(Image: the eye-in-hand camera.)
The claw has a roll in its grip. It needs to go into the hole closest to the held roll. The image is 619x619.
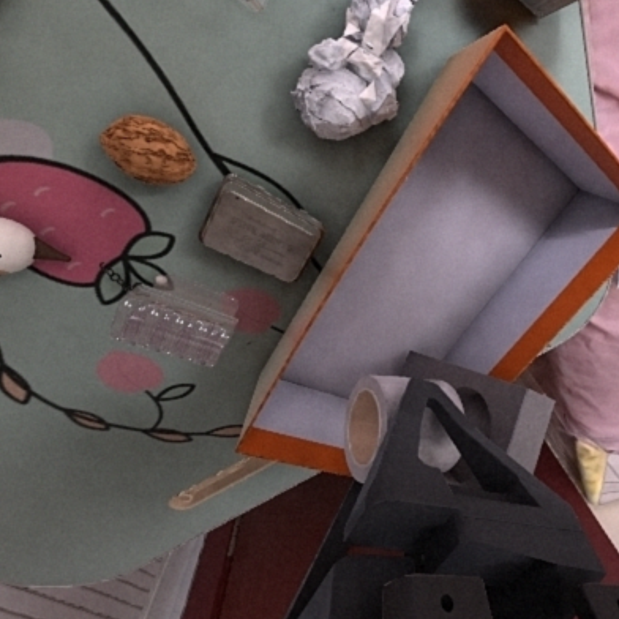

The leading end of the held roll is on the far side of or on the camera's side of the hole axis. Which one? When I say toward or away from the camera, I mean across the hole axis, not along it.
Camera's side

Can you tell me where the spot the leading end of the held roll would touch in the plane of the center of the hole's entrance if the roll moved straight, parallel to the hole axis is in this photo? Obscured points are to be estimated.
(460, 431)

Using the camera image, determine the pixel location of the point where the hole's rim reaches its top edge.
(467, 386)

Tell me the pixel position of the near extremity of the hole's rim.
(489, 442)

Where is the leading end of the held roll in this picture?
(437, 424)

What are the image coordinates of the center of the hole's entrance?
(456, 432)

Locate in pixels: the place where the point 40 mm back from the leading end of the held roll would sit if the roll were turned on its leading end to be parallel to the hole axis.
(372, 403)

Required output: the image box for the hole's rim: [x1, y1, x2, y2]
[428, 386, 491, 484]

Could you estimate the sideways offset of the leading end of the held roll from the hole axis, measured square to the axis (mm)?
3.3 mm
